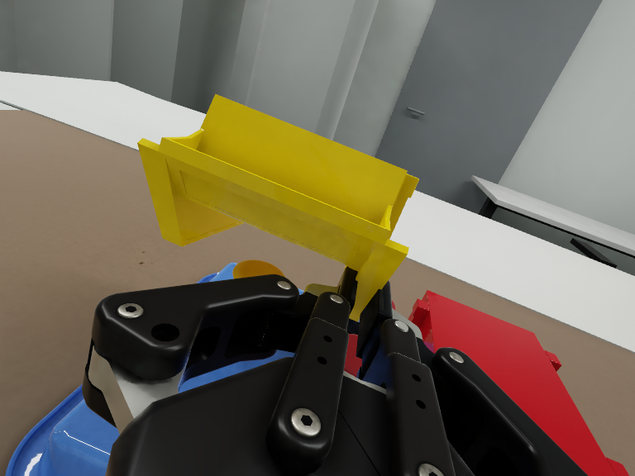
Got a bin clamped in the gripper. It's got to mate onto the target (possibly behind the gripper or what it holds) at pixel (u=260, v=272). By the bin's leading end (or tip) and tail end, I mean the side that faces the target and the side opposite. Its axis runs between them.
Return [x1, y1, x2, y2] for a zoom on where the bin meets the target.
[140, 80, 490, 430]
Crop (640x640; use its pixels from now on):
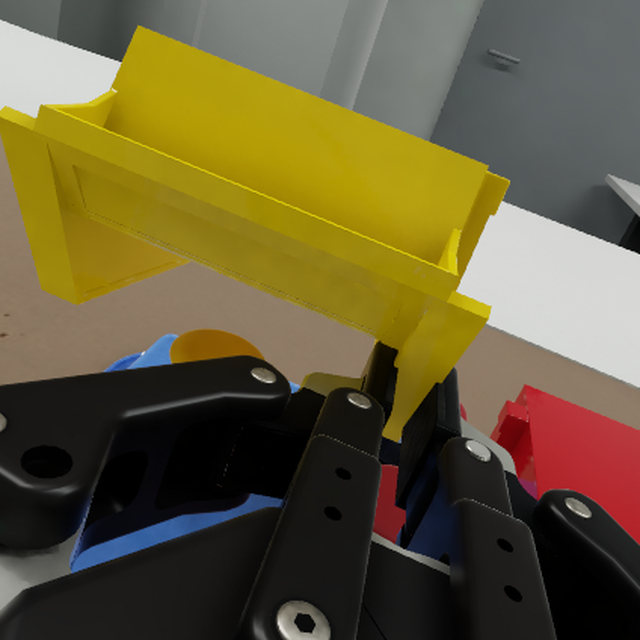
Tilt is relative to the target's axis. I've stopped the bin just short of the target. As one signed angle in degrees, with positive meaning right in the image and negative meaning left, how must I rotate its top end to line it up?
-3.7°
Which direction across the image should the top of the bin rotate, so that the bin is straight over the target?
Left
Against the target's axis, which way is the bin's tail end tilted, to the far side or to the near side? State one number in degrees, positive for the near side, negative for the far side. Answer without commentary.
-11.9
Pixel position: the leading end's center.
(269, 312)
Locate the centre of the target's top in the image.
(221, 351)
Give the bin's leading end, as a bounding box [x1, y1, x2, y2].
[39, 242, 400, 444]
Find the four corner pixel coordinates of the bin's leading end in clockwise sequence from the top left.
(39, 290), (201, 242), (400, 325), (397, 444)
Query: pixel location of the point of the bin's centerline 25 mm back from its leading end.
(292, 254)
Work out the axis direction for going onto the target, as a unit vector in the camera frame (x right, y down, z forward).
[-0.31, 0.86, 0.41]
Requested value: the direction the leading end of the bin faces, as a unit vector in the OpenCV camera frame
[-0.37, 0.91, 0.21]
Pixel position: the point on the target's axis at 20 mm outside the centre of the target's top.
(233, 309)
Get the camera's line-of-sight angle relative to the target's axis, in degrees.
57.4°
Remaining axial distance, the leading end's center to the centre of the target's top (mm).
24 mm
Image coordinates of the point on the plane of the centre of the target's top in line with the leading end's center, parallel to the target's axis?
(254, 361)
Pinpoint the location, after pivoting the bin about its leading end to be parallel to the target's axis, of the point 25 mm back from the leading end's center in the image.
(287, 256)
